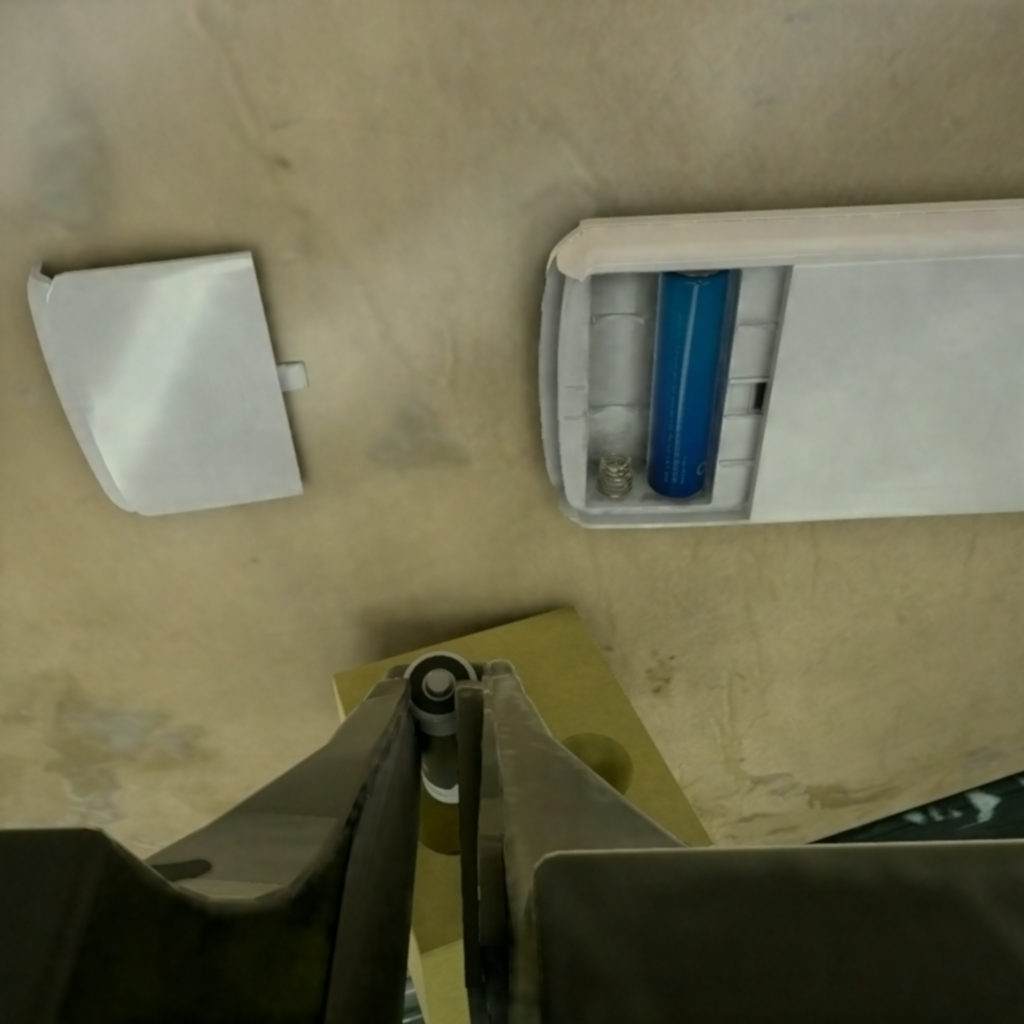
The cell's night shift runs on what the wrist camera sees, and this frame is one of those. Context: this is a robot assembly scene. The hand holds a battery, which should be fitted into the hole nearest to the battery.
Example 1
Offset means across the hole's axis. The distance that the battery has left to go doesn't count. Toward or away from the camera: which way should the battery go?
Toward the camera
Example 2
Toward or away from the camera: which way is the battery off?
Away from the camera
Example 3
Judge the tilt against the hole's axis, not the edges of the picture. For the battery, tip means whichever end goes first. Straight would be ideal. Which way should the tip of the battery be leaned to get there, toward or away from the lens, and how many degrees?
Toward the lens, 17.2°
